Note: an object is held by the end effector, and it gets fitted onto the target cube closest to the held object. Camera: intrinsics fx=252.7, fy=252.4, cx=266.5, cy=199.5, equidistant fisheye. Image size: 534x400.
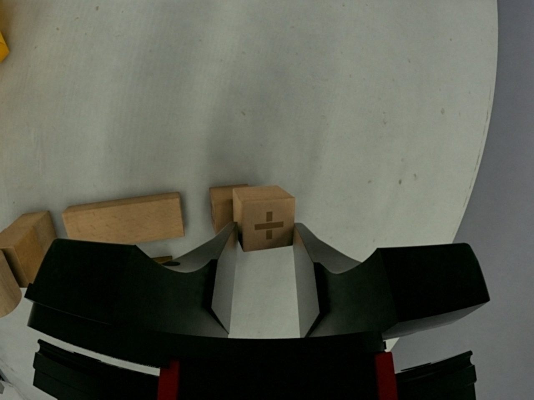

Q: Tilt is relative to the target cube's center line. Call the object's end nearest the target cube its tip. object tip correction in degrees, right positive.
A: -3
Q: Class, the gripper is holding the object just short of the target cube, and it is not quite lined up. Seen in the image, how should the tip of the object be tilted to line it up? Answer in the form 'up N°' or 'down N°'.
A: up 4°
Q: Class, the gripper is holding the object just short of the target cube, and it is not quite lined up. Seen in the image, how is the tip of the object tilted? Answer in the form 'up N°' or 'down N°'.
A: down 4°
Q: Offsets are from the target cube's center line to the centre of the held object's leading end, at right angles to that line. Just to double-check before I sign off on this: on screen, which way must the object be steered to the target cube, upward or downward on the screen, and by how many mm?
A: Downward, 8 mm
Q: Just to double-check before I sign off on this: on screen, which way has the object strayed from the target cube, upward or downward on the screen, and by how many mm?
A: Upward, 8 mm
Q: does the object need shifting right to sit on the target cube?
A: no
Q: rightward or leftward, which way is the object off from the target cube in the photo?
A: rightward
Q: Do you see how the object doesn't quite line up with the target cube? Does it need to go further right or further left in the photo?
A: It needs to go further left.
